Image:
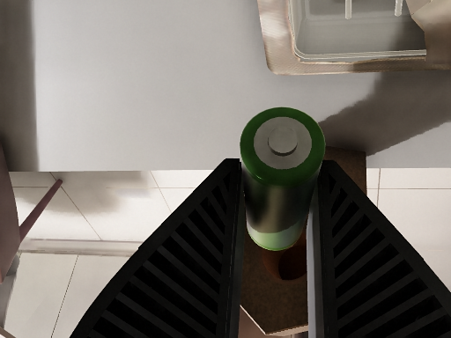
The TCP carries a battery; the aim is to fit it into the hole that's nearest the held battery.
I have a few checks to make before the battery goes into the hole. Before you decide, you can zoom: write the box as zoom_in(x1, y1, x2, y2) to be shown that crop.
zoom_in(130, 120, 340, 330)
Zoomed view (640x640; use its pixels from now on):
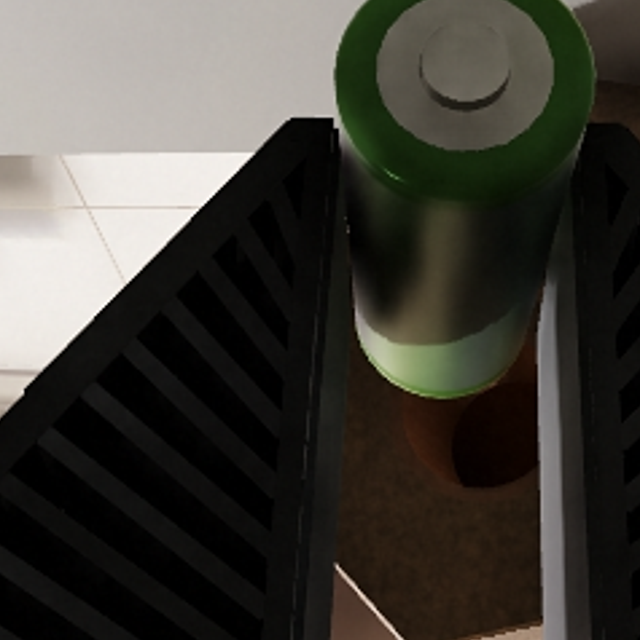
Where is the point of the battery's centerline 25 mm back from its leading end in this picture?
[450, 216]
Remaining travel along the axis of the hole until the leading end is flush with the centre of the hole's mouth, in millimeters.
Unclear when looking along the axis: roughly 12 to 28 mm. A side view would settle it.
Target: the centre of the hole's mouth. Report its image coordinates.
[480, 407]
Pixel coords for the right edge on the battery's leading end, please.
[527, 316]
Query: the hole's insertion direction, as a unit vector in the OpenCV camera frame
[0.25, 0.30, 0.92]
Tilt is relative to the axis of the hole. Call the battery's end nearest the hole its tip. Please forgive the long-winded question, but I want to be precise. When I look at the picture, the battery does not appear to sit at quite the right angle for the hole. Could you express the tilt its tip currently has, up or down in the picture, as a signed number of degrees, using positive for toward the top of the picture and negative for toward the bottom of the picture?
-3°
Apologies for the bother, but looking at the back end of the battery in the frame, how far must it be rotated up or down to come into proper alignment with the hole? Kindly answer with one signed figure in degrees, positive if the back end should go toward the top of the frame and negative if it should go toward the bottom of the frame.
-3°
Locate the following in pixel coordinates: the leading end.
[441, 316]
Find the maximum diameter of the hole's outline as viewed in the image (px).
160
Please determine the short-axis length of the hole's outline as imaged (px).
158
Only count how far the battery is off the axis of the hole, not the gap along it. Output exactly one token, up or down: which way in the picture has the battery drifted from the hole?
up
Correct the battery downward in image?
Yes
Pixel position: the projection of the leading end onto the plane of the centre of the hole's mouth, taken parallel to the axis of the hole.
[483, 369]
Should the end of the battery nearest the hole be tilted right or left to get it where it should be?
right
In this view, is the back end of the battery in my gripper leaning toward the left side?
No
